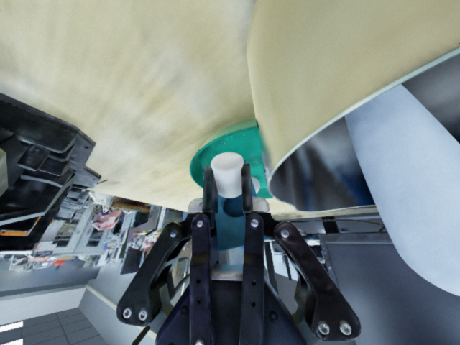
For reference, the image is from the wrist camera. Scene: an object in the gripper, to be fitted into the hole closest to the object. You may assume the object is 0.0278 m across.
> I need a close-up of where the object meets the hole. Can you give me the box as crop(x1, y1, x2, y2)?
crop(190, 150, 300, 260)
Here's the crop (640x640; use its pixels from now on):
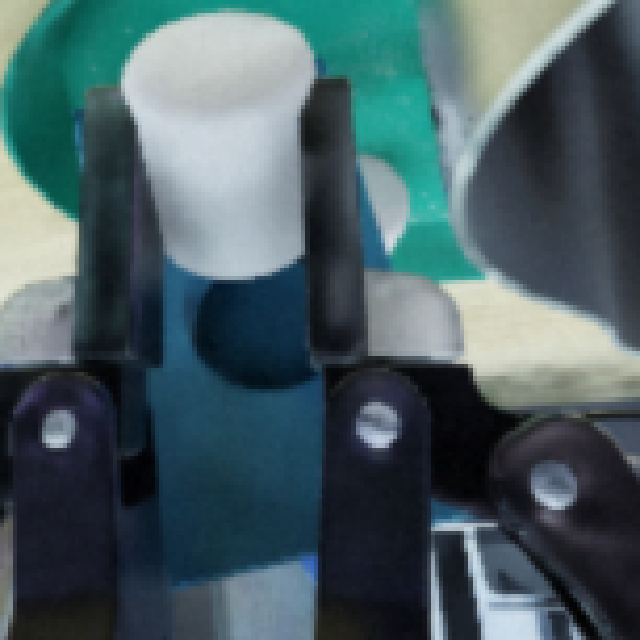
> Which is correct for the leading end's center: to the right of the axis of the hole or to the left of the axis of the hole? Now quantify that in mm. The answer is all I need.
3.0 mm left
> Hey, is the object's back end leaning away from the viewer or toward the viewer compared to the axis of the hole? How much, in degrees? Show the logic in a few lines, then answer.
Leading end at [239, 218]
30 mm back along its center line: [218, 70]
If it were straight, that would be at [226, 132]
The difference has a component of 70.5 px away from the viewer
At about 6.37 px/mm, that's 70.5 / 6.37 = 11.1 mm
Its back end leans asin(11.1 / 30) = 22° that way, so its leading end points toward the viewer
Final answer: 22° away
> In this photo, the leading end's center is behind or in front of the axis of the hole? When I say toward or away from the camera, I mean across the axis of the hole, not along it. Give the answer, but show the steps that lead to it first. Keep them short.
Leading end at [239, 218], hole at [266, 303]
Gap along the axis ≈ 24.2 mm
Pushed straight in, it lands at [246, 265]
Its miss has a component of 39.8 px away from the viewer
Scale that way ≈ 5.15 px/mm
Offset = 39.8 / 5.15 = 7.7 mm
Final answer: behind
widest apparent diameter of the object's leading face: 167 px
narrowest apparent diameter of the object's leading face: 121 px
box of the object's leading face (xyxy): [156, 162, 322, 285]
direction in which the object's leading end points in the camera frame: [0.10, 0.76, 0.64]
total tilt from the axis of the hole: 22°
